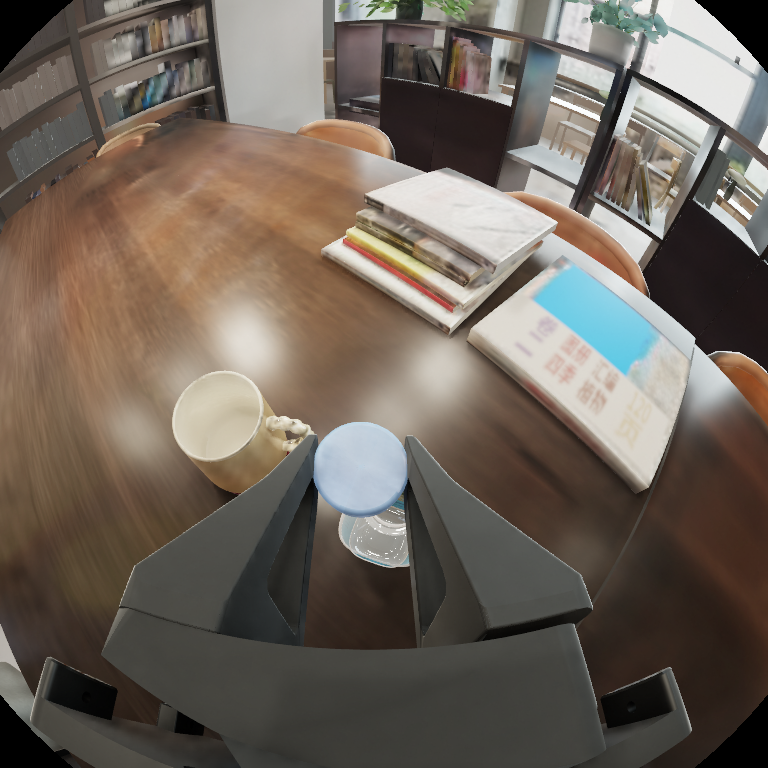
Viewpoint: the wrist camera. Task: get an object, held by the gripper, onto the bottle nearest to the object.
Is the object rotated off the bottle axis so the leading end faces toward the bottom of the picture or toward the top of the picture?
Up
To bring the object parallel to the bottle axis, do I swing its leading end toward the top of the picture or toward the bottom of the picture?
Down
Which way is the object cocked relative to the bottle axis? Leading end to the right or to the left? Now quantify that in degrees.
0°
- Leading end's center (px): (361, 474)
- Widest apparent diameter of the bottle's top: 59 px
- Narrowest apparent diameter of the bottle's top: 56 px
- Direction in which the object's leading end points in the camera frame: [-0.05, 0.41, 0.91]
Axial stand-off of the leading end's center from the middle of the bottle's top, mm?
Unclear from nearly end-on: roughly 26 to 43 mm. A side view would help.
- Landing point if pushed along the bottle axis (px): (362, 498)
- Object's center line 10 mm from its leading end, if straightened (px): (360, 465)
